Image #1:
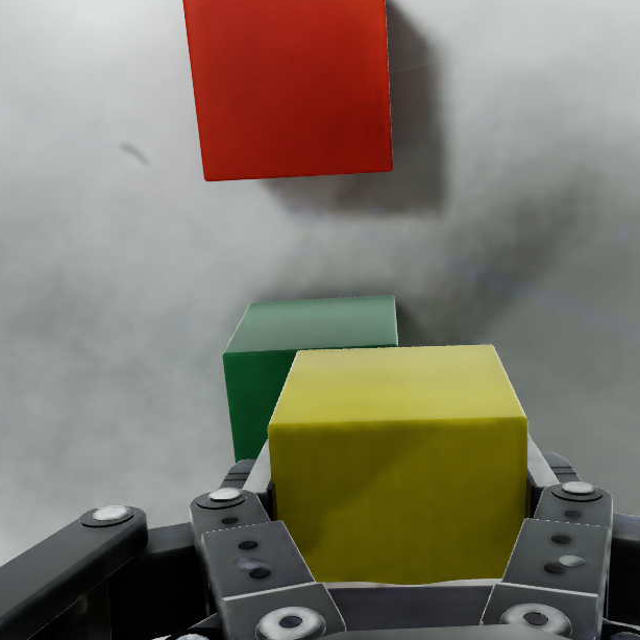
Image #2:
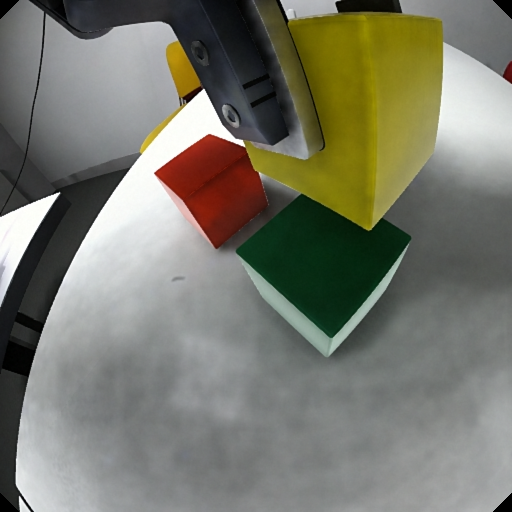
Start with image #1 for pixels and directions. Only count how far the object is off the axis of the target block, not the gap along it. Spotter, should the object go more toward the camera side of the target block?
No
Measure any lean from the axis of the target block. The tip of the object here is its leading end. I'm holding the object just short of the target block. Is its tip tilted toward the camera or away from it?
Away from the camera.
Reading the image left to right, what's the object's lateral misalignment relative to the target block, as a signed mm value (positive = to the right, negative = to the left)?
+22.2 mm
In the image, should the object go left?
Yes
